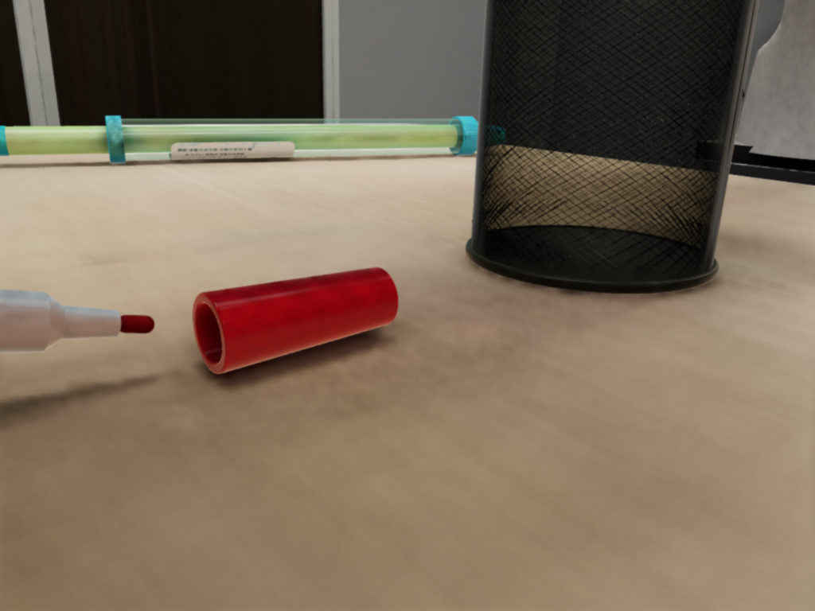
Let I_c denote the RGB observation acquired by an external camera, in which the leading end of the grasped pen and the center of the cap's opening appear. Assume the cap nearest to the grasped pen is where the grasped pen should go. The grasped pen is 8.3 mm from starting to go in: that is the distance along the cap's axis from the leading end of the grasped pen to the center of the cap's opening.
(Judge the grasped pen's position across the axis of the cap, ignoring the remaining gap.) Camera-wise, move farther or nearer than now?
Nearer

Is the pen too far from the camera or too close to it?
Too far from the camera, by 6 mm.

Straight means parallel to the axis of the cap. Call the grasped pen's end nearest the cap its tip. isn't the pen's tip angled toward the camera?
no

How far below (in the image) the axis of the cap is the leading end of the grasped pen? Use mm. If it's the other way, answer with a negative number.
-4

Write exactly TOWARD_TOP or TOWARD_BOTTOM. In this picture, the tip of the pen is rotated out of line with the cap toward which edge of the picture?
TOWARD_BOTTOM

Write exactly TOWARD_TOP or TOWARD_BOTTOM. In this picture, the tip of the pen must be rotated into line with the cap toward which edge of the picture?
TOWARD_TOP
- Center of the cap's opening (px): (208, 333)
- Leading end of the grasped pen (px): (153, 324)
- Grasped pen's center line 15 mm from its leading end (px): (72, 322)
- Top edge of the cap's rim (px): (201, 303)
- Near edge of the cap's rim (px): (219, 331)
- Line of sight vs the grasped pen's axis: 70°
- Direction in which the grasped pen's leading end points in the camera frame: [0.77, 0.04, 0.64]
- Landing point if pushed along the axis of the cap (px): (193, 316)
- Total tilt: 13°
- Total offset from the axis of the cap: 7 mm
